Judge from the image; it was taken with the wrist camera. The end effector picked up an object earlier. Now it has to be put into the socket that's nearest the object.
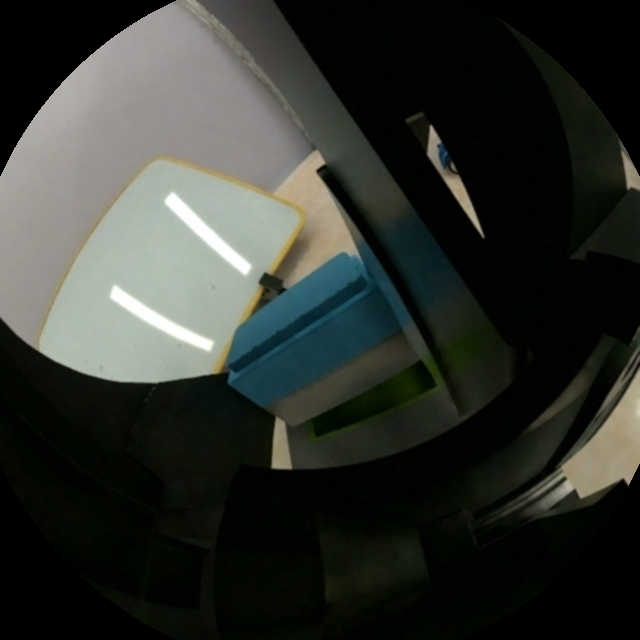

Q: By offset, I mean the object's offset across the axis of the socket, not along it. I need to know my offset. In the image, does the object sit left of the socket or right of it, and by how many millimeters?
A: Left of it, 3.0 mm
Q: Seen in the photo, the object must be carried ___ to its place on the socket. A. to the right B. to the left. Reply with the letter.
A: A
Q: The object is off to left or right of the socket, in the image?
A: Left
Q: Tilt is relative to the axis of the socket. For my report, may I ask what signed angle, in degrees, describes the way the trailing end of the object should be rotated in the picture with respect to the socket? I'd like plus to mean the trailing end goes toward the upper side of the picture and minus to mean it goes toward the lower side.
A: -15°
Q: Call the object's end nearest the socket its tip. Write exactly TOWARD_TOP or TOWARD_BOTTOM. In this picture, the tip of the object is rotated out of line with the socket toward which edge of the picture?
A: TOWARD_BOTTOM
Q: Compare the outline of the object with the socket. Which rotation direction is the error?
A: Counterclockwise
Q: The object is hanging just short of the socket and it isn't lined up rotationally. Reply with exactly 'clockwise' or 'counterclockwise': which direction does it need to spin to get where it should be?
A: clockwise
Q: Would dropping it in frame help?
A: Yes
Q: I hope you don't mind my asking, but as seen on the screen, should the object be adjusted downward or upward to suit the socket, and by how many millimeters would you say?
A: Downward, 3.7 mm
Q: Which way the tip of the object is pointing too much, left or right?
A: It points too much to the right.
